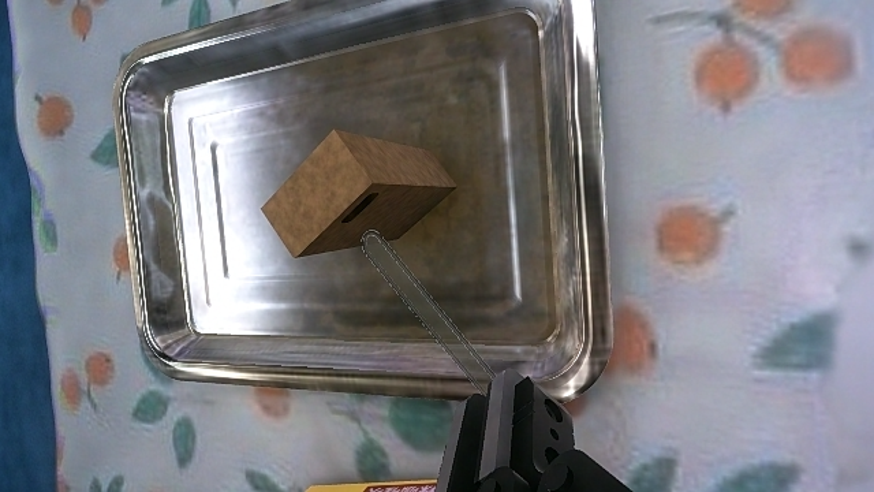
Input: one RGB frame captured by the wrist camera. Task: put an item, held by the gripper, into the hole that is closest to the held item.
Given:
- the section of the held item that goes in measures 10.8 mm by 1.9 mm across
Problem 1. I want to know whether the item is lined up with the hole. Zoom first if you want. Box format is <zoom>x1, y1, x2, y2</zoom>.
<zoom>250, 130, 430, 310</zoom>
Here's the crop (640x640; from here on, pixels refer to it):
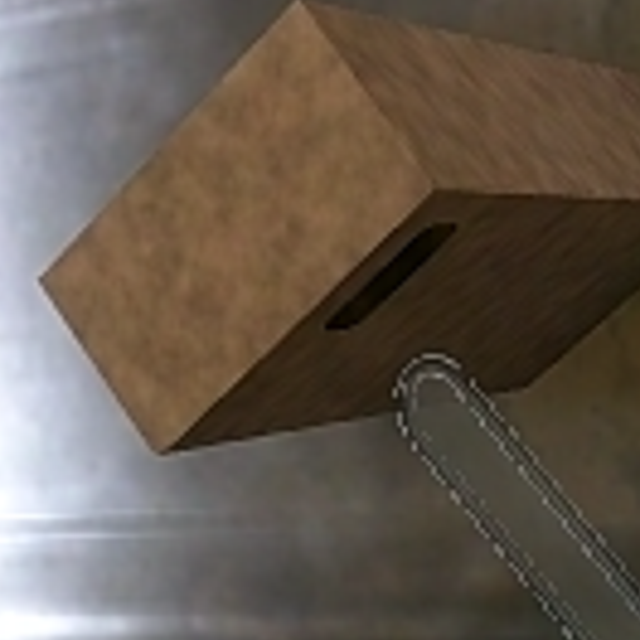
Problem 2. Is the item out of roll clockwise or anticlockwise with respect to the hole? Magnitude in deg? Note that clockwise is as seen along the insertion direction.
24 degrees anticlockwise
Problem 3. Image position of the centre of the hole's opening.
(390, 278)
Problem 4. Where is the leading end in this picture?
(405, 370)
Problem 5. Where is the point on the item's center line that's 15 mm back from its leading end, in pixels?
(515, 499)
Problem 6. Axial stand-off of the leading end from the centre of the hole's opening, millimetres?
8 mm
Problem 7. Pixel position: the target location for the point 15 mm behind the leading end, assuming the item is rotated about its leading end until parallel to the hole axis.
(503, 507)
